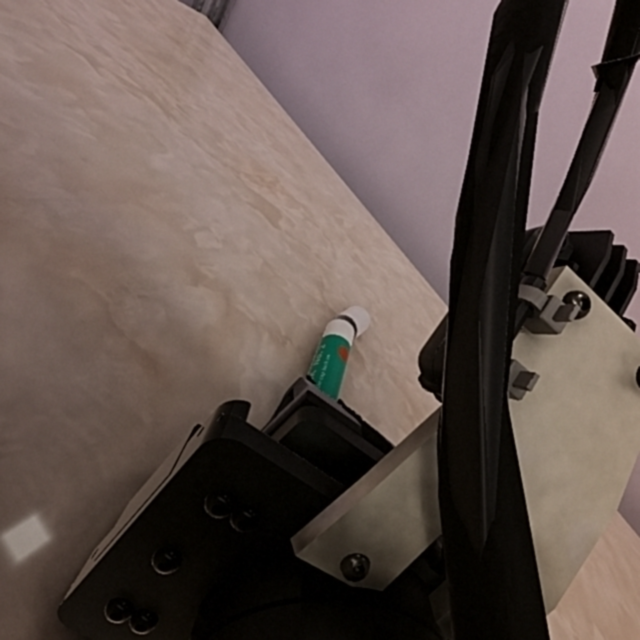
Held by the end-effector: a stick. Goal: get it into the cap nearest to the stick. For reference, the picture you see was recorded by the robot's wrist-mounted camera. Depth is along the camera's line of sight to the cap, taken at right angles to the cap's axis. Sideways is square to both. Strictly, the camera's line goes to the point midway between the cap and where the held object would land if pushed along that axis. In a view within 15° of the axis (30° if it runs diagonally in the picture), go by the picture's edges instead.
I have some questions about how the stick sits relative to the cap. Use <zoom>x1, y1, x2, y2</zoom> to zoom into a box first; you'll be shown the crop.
<zoom>240, 290, 370, 420</zoom>
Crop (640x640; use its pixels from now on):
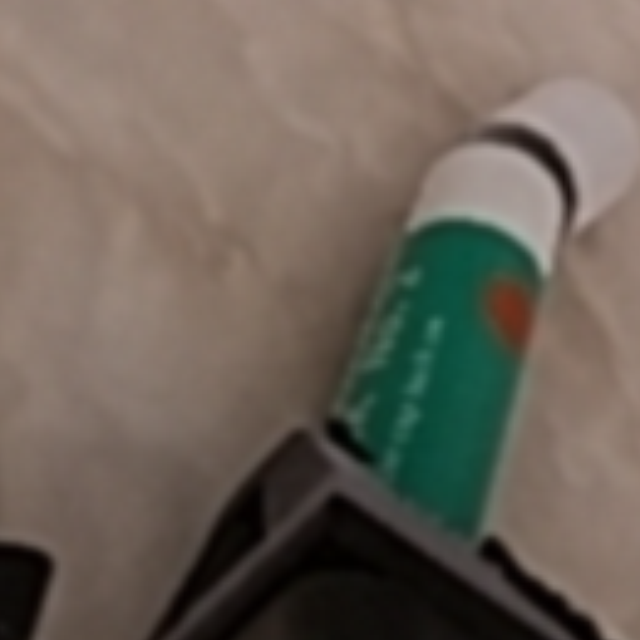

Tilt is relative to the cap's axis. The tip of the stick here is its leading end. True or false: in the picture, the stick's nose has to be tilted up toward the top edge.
False

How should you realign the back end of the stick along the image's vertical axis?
Tilt it up

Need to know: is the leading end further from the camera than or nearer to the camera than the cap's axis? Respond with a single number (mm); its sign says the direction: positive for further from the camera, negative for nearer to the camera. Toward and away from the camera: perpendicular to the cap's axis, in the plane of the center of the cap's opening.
-2

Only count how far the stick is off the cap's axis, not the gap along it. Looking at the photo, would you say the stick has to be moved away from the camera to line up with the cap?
Yes
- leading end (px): [494, 198]
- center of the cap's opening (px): [511, 189]
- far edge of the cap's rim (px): [465, 222]
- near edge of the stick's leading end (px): [542, 164]
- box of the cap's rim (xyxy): [451, 123, 574, 254]
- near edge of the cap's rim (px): [560, 155]
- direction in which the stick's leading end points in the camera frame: [0.24, -0.59, 0.77]
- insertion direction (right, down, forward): [0.50, -0.29, 0.81]
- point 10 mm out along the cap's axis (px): [477, 214]
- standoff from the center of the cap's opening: 7 mm
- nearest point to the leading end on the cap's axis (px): [486, 207]
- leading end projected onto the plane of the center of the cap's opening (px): [519, 180]
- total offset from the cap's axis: 2 mm
